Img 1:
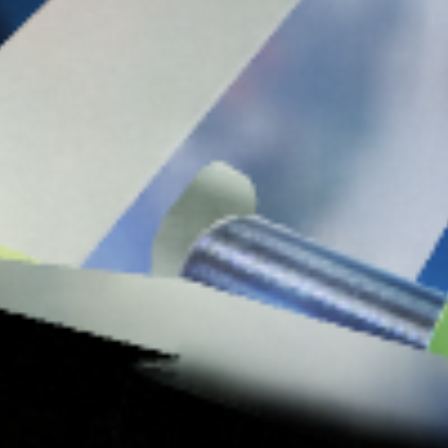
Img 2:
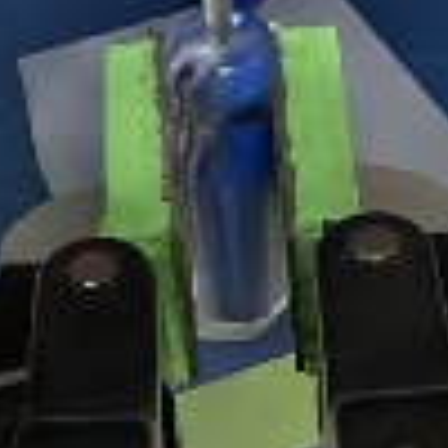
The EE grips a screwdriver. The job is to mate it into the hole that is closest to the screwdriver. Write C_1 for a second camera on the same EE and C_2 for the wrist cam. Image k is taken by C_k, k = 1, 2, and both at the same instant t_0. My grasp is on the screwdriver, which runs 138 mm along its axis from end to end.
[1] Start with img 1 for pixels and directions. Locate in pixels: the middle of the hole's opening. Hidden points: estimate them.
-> [205, 252]

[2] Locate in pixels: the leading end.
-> [212, 276]

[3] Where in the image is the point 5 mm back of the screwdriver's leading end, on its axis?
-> [248, 293]

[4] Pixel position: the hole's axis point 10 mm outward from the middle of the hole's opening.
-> [287, 281]

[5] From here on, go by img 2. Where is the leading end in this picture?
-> [239, 291]

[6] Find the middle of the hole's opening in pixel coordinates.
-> [226, 293]

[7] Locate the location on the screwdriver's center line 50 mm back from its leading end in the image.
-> [223, 89]

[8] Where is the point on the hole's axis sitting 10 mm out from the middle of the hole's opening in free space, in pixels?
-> [223, 253]

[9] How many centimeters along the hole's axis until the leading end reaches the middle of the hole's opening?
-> 0.14 cm

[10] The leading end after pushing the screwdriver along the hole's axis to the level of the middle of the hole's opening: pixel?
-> [239, 296]

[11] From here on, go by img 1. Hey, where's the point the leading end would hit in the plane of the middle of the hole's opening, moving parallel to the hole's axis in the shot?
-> [201, 272]

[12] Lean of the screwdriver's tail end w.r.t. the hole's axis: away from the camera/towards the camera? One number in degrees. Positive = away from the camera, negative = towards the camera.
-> -7

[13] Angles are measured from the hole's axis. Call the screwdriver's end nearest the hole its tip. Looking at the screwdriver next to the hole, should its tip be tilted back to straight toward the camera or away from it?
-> Its tip should be tilted back toward the camera.

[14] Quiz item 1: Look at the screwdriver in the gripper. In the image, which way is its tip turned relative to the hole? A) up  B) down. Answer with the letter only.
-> A

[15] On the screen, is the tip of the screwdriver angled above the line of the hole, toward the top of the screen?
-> Yes

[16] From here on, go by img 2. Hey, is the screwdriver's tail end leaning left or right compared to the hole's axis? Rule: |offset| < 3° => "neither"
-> neither
